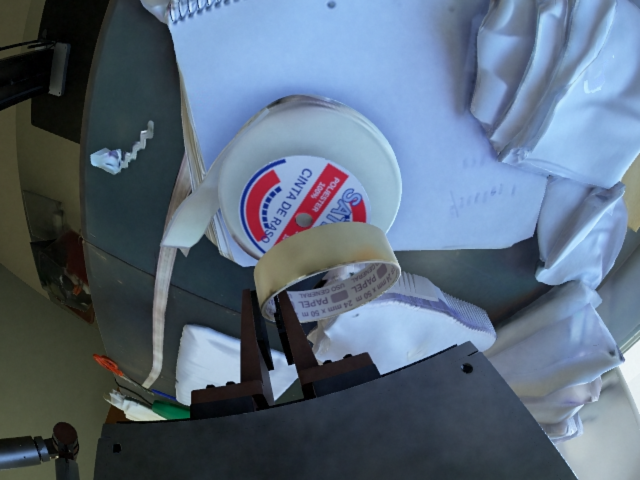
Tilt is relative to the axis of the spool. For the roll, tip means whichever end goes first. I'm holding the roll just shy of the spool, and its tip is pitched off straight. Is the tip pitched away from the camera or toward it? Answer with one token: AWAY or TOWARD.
TOWARD
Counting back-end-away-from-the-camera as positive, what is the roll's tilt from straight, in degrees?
21 degrees
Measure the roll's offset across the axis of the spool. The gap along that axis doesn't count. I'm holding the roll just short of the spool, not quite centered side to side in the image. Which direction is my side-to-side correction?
Leftward.
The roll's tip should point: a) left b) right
b
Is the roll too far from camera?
Yes
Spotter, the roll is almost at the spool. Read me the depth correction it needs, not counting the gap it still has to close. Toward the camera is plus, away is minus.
+17 mm
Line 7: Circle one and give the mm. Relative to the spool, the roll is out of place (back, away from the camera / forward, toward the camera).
Back, away from the camera, 17 mm
